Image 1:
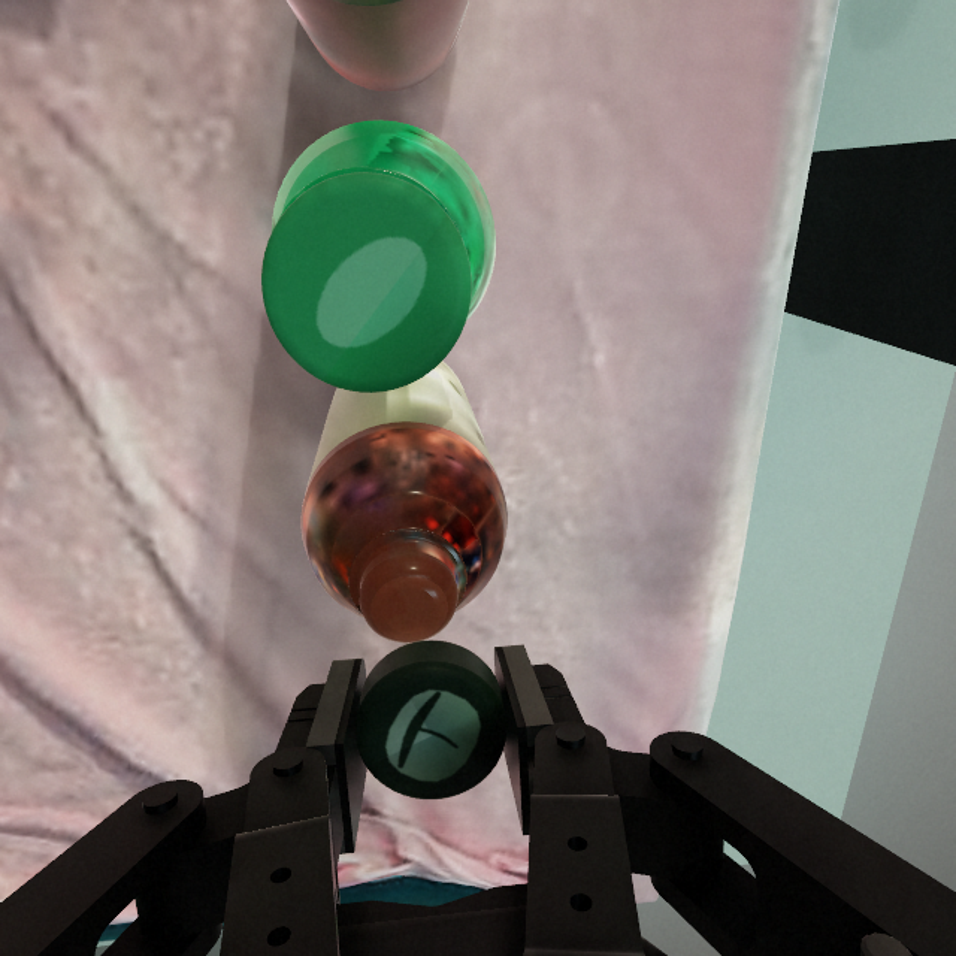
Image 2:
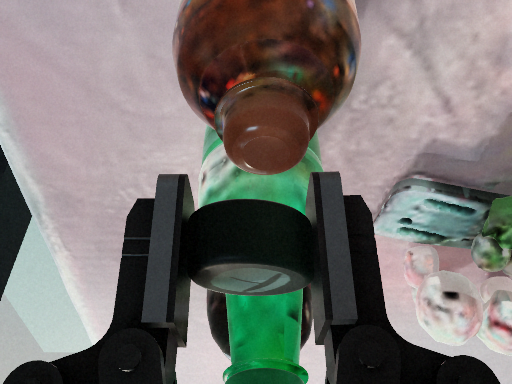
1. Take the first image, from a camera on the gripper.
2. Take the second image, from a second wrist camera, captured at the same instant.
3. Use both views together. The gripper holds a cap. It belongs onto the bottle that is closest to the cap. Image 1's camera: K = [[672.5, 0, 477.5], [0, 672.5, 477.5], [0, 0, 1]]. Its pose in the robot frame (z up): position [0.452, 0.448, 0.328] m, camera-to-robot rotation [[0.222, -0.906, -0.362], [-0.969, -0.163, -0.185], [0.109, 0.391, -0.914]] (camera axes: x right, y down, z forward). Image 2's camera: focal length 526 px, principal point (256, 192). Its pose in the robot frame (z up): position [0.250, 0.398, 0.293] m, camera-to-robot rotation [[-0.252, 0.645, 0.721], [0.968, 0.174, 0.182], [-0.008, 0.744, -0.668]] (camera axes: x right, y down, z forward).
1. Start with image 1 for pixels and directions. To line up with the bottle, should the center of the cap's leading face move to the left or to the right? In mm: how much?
4.5 mm left
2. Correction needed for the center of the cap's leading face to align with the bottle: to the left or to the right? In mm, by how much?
4.5 mm left
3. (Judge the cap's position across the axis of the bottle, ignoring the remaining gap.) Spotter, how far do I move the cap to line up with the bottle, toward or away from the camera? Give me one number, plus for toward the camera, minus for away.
+4.4 mm
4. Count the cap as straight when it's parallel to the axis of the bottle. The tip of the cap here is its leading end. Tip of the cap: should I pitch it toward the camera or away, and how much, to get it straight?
Toward, 15.6°
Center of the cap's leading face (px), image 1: (432, 701)
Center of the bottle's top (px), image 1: (409, 610)
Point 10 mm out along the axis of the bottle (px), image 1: (410, 634)
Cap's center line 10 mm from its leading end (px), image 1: (433, 723)
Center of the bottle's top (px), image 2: (266, 153)
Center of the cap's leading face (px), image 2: (249, 221)
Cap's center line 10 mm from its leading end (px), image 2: (249, 259)
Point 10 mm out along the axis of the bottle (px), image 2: (266, 178)
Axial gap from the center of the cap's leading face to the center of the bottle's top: 29.1 mm
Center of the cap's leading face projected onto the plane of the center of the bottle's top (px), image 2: (251, 142)
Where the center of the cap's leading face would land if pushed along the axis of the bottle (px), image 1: (427, 624)
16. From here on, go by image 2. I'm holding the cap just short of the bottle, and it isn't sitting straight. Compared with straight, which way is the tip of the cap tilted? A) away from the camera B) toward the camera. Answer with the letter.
B
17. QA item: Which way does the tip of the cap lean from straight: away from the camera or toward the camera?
The tip leans 15.7° toward the camera.
